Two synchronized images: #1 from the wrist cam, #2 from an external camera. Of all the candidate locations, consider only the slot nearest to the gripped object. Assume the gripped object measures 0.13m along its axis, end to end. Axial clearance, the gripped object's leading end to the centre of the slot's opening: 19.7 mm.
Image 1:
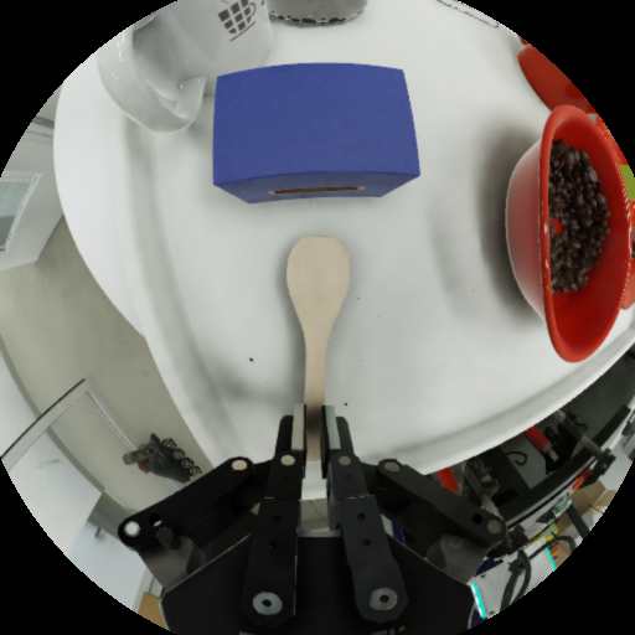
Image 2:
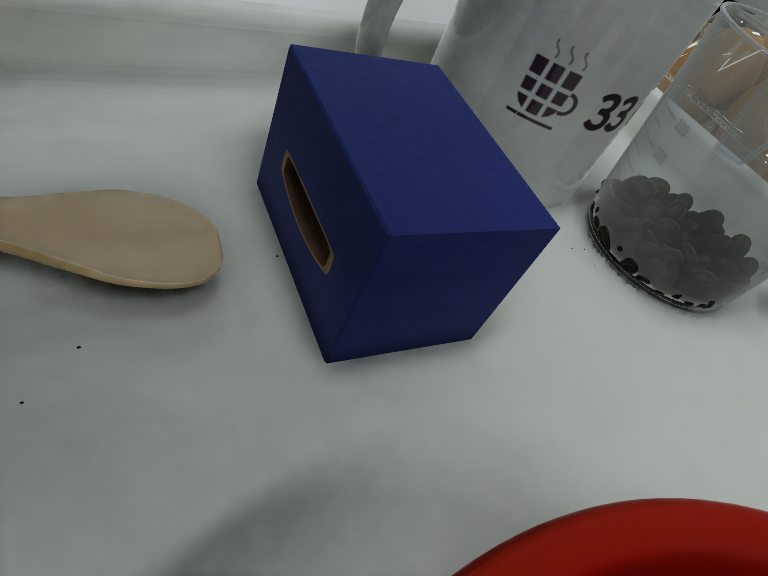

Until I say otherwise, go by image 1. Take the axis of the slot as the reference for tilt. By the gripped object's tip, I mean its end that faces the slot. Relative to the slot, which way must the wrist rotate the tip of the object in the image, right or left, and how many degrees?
Left, 4.9 degrees
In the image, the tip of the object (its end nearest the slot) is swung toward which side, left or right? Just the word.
right
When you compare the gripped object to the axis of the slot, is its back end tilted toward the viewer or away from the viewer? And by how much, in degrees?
8.1° toward
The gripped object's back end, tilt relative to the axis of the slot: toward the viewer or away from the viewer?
Toward
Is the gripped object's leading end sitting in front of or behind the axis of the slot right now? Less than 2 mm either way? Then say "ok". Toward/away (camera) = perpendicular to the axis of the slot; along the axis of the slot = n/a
Behind
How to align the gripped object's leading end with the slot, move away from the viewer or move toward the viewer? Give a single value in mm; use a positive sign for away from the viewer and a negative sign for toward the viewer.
-11.7
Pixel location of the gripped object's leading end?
[319, 235]
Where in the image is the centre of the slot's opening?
[317, 189]
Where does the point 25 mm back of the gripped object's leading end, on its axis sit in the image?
[318, 288]
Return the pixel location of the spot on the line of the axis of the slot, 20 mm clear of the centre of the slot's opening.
[319, 235]
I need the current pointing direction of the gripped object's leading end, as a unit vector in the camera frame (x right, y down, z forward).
[0.03, -0.98, -0.18]
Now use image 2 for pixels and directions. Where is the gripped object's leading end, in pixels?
[221, 248]
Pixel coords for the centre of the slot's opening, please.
[303, 213]
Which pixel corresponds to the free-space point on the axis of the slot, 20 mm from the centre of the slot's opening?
[226, 214]
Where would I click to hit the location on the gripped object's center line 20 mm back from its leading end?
[137, 239]
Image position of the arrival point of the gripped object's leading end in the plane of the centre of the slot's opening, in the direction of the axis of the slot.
[293, 245]
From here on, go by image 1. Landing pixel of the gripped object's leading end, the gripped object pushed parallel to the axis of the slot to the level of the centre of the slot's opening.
[317, 194]
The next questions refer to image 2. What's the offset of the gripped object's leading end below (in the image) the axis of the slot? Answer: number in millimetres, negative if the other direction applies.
8.4
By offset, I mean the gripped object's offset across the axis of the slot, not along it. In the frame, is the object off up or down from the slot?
down
